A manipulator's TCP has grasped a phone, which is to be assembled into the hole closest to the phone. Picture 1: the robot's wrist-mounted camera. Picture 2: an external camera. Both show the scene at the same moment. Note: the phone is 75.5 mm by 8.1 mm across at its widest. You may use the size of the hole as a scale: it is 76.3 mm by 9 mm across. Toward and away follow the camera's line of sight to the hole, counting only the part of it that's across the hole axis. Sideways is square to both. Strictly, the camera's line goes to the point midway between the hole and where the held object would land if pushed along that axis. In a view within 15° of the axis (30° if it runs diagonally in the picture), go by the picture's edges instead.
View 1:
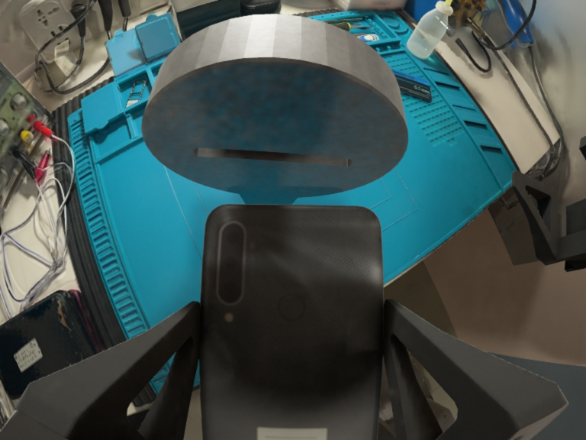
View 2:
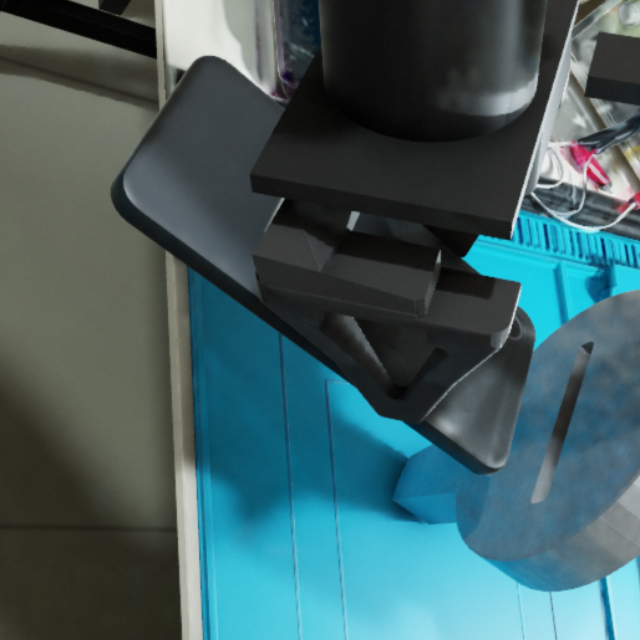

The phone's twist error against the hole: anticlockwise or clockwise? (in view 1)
The twist error is anticlockwise.
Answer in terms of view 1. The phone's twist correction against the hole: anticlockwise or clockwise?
The twist correction is clockwise.
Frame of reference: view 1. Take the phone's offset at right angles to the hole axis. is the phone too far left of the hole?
no
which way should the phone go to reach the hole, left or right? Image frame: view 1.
left
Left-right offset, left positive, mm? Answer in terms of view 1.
-10 mm
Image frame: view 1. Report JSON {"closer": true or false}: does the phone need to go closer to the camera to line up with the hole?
{"closer": false}
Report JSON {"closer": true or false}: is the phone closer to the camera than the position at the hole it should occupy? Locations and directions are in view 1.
{"closer": true}
